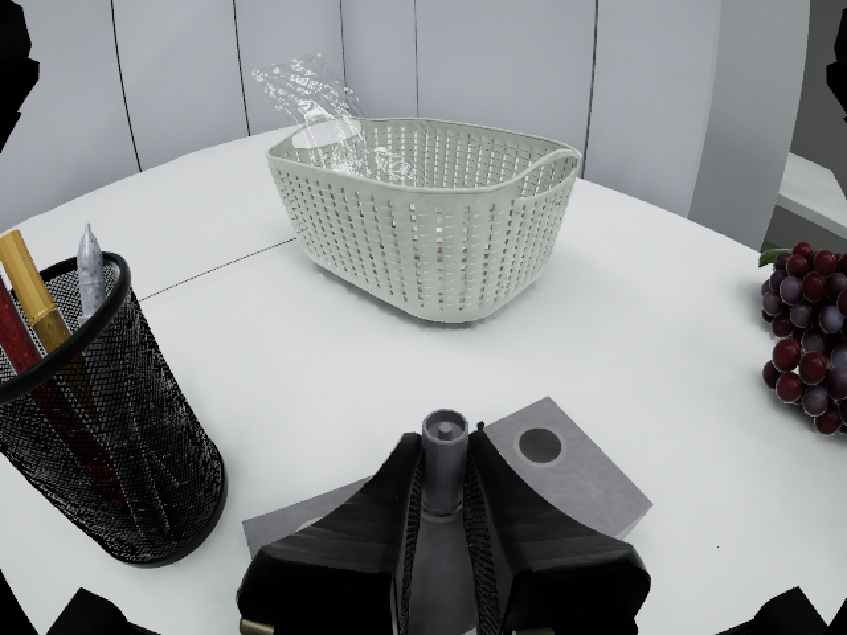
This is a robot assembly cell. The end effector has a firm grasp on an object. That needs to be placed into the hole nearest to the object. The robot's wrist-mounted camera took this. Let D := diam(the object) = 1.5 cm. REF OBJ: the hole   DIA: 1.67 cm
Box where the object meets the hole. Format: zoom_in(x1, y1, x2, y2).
zoom_in(360, 410, 540, 590)
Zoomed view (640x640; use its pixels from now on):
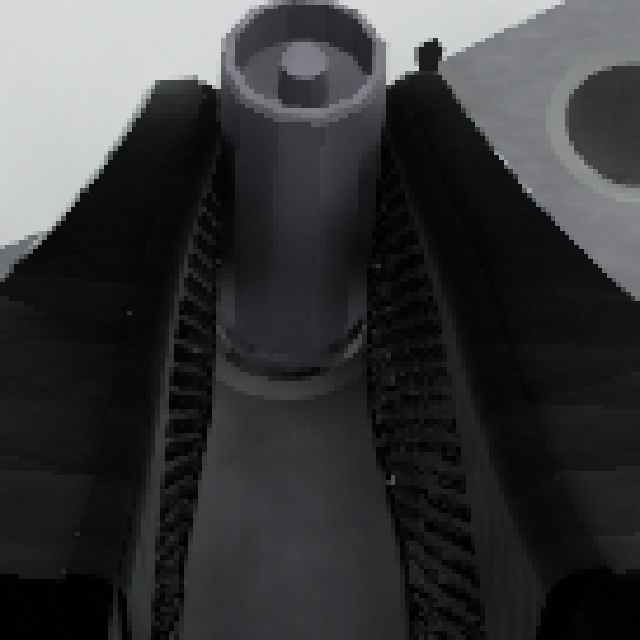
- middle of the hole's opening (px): (286, 304)
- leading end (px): (290, 300)
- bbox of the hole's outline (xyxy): [200, 232, 373, 380]
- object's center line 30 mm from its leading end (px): (301, 106)
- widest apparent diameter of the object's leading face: 163 px
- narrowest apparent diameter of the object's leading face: 136 px
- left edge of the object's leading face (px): (209, 298)
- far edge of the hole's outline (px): (288, 232)
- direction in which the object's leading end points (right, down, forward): [0.01, 0.82, 0.57]
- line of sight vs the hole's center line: 28 degrees
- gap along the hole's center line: 5.0 mm
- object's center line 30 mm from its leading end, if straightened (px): (296, 114)
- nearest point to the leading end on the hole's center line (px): (287, 279)
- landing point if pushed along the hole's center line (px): (290, 325)
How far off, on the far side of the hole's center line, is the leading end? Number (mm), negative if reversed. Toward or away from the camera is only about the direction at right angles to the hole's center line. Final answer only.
-2.3
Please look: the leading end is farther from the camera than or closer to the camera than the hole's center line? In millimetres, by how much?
closer, 2.3 mm
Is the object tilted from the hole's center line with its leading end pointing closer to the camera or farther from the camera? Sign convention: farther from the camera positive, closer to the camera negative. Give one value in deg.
-2
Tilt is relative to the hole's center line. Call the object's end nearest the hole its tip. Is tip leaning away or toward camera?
toward
